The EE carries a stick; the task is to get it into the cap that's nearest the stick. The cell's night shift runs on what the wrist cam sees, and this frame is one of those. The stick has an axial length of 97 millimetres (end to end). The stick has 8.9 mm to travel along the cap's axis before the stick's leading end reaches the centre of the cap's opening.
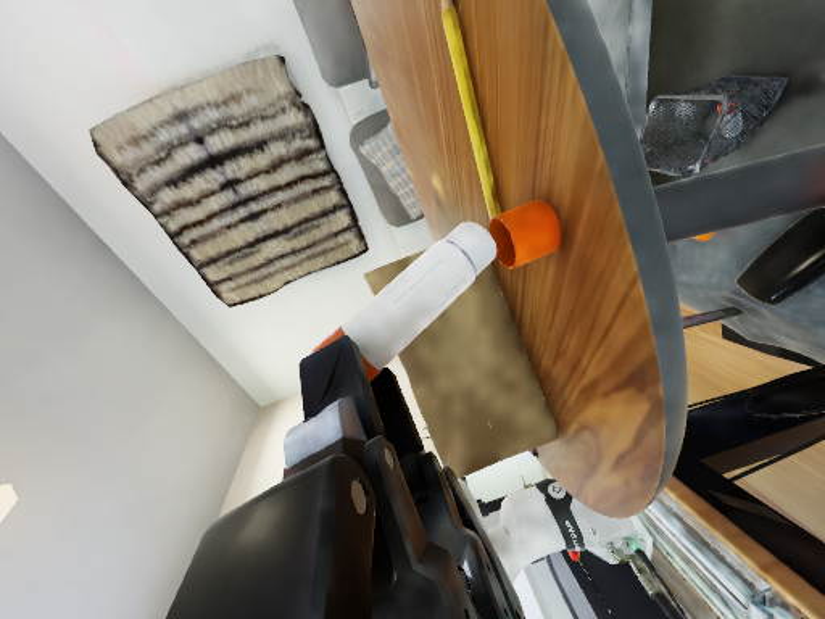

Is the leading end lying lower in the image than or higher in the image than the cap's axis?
Higher

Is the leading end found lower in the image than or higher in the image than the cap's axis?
Higher

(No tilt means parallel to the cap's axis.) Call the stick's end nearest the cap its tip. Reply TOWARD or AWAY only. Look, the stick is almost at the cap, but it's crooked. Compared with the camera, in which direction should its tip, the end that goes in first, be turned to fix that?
TOWARD

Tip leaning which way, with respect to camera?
Away from the camera.

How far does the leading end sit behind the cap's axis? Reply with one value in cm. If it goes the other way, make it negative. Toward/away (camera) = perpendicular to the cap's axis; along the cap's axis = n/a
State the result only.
0.3

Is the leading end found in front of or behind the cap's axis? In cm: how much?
0.3 cm behind

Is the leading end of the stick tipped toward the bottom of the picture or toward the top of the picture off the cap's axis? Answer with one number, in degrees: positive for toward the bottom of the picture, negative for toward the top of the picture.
-19.7

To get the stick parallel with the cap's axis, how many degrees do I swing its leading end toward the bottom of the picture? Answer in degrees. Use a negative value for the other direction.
19.7
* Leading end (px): (479, 239)
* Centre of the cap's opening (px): (502, 243)
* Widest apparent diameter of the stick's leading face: 45 px
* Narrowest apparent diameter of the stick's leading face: 24 px
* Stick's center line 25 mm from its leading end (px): (445, 271)
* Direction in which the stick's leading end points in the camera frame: [0.71, -0.68, 0.16]
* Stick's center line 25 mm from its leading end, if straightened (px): (434, 257)
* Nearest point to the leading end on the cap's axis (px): (485, 250)
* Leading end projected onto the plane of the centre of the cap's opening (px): (496, 232)
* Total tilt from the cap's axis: 23.5°
